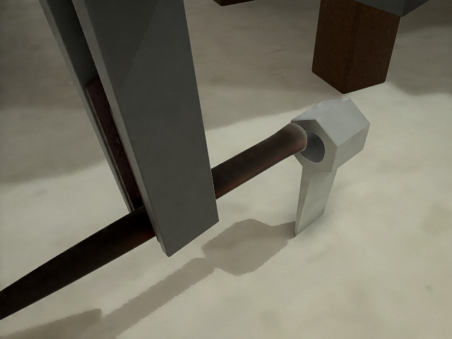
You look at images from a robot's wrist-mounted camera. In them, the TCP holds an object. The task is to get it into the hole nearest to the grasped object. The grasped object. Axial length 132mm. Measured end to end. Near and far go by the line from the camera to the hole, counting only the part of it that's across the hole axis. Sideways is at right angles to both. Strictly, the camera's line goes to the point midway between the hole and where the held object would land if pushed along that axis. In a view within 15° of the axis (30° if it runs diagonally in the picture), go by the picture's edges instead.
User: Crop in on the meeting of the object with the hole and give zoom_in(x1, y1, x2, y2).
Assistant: zoom_in(210, 30, 370, 190)
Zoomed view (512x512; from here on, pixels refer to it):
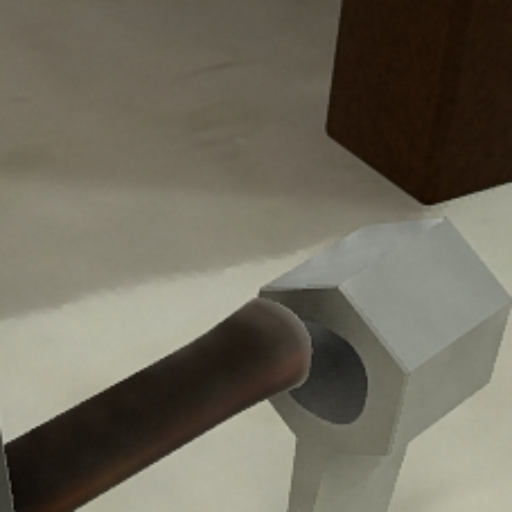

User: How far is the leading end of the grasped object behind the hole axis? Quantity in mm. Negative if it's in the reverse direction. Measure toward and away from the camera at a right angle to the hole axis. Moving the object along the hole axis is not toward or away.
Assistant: -3

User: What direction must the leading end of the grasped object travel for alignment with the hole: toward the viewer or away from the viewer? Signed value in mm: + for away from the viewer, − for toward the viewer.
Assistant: 3

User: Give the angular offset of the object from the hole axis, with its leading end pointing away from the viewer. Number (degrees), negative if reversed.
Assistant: -3.4

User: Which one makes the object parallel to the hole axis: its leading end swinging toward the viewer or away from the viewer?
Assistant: Away

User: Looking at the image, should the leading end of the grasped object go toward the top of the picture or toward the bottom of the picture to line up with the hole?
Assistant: Down

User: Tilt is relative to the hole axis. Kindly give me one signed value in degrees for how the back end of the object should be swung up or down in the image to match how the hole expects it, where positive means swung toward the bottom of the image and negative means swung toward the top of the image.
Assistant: +2.1°

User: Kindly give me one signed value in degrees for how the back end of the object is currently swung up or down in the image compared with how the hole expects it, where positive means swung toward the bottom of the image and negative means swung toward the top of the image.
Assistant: -2.1°
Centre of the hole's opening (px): [321, 373]
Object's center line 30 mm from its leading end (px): [97, 444]
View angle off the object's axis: 51.3 degrees
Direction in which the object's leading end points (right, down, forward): [0.76, -0.43, 0.48]
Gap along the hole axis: 5 mm
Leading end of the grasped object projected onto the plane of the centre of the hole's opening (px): [309, 321]
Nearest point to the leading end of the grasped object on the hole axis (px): [295, 391]
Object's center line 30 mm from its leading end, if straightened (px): [109, 447]
